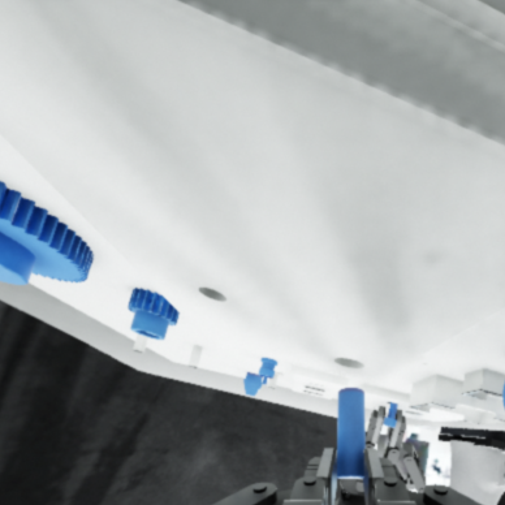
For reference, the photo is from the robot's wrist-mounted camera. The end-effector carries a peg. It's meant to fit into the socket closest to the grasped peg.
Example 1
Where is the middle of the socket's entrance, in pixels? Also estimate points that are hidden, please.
(349, 363)
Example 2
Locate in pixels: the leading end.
(351, 392)
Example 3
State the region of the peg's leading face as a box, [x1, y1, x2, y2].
[337, 387, 364, 396]
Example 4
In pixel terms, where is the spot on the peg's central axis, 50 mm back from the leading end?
(351, 477)
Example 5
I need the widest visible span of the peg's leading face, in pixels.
27 px
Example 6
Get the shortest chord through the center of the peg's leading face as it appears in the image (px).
10 px
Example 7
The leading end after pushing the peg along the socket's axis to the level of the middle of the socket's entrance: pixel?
(355, 372)
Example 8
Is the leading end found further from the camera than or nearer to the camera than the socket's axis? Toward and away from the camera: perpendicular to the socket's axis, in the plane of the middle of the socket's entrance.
further
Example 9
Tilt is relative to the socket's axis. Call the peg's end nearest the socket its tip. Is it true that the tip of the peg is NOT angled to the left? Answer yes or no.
no
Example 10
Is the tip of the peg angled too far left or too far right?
Too far left
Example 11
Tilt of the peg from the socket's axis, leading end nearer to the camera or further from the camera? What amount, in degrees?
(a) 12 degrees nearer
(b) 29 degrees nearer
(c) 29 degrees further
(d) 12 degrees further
d
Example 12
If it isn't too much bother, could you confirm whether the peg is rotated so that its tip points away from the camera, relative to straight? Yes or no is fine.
Yes
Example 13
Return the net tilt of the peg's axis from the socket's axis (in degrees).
16 degrees
